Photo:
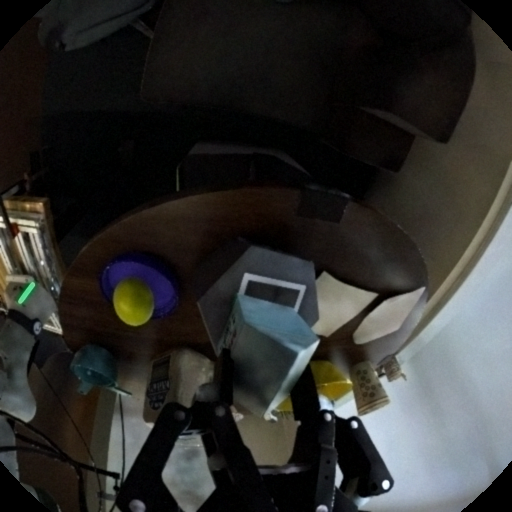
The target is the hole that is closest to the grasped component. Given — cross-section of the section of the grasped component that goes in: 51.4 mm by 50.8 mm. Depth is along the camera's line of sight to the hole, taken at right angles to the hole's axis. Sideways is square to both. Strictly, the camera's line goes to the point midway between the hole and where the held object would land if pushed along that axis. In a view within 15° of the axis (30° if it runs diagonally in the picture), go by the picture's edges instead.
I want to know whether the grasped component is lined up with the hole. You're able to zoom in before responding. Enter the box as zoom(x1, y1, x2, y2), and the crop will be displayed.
zoom(130, 210, 330, 410)
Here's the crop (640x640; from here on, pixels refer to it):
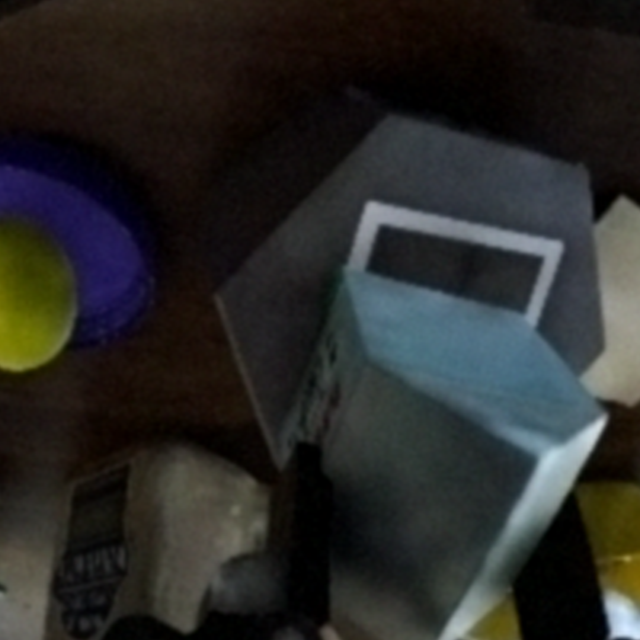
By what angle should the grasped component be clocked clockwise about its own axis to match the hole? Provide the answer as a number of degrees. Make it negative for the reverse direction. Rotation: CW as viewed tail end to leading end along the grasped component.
-2.9
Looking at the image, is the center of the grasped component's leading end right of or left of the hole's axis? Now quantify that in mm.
left, 15 mm
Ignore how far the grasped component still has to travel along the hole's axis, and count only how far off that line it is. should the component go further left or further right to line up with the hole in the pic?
further right
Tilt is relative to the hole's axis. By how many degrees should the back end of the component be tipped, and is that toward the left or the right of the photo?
7.5°, toward the right.
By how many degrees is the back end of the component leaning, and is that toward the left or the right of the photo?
7.5°, toward the left.
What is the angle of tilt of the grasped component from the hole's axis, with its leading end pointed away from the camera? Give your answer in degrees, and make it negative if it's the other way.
7.8
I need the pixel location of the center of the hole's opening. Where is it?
[437, 330]
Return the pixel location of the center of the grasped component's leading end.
[400, 377]
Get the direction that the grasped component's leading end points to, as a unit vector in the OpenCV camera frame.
[-0.17, -0.16, 0.97]
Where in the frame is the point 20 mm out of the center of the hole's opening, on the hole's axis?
[469, 363]
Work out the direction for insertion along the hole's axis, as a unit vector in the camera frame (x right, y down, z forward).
[-0.35, -0.19, 0.92]
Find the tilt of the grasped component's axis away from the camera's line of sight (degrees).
29.1°
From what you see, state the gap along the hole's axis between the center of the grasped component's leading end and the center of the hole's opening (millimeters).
7 mm
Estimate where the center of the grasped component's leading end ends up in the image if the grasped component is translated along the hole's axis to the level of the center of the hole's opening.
[391, 365]
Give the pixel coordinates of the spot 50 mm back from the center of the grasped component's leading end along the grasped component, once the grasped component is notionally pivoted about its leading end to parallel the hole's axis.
[486, 488]
